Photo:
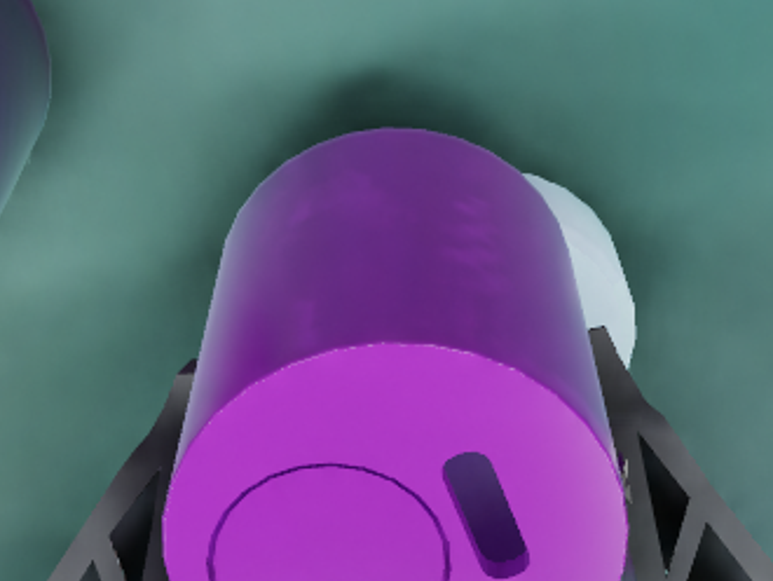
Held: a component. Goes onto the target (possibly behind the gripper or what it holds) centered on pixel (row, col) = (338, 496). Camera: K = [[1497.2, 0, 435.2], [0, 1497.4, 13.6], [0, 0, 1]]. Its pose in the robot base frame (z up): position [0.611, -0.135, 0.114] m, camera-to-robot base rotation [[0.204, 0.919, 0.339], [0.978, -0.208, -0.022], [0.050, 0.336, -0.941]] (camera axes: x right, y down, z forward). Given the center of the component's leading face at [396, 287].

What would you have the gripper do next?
Shift the component 7.4 mm right and 7.4 mm away from the camera. Then slide it straight on.
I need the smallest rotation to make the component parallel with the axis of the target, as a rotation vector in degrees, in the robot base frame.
[-1, 1, 0]
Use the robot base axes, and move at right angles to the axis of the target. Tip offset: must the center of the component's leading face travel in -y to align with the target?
No
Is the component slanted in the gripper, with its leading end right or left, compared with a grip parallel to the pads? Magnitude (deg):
1° right
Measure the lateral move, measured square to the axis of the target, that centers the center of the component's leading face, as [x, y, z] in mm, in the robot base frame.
[8.1, 6.6, 0.0]
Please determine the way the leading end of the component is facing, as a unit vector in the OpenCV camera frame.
[-0.02, -0.33, 0.94]
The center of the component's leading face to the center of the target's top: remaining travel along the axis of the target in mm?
3.0 mm
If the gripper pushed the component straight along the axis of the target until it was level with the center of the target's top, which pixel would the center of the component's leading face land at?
[395, 269]
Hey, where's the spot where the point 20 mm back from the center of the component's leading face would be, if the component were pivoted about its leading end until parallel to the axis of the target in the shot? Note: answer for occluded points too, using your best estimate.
[403, 444]
